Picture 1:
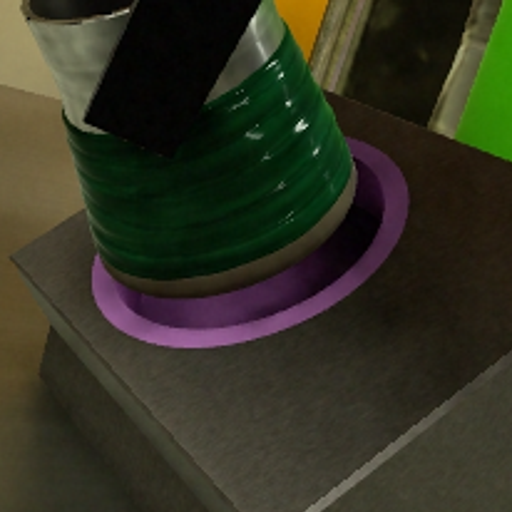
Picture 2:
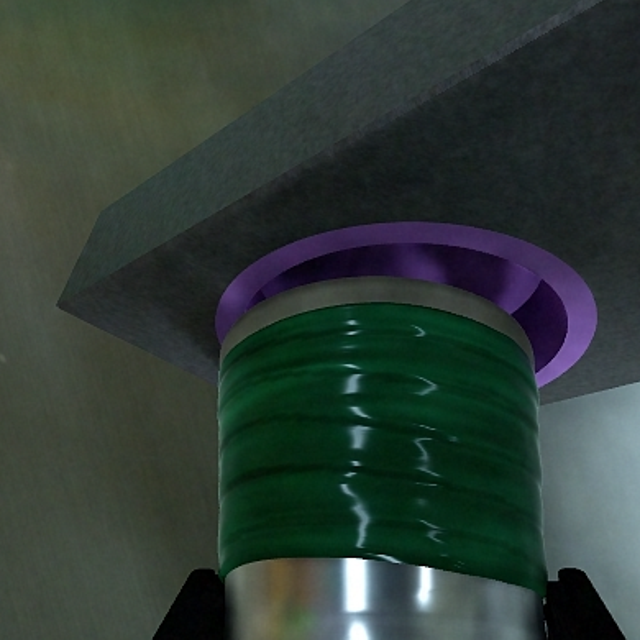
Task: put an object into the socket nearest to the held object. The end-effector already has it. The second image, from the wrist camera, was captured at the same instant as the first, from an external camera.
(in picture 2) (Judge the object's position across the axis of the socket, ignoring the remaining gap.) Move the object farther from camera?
No

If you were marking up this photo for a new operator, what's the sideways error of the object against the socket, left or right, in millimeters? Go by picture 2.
Left, 5 mm

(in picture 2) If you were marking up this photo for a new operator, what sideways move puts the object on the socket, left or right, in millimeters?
Right, 5 mm
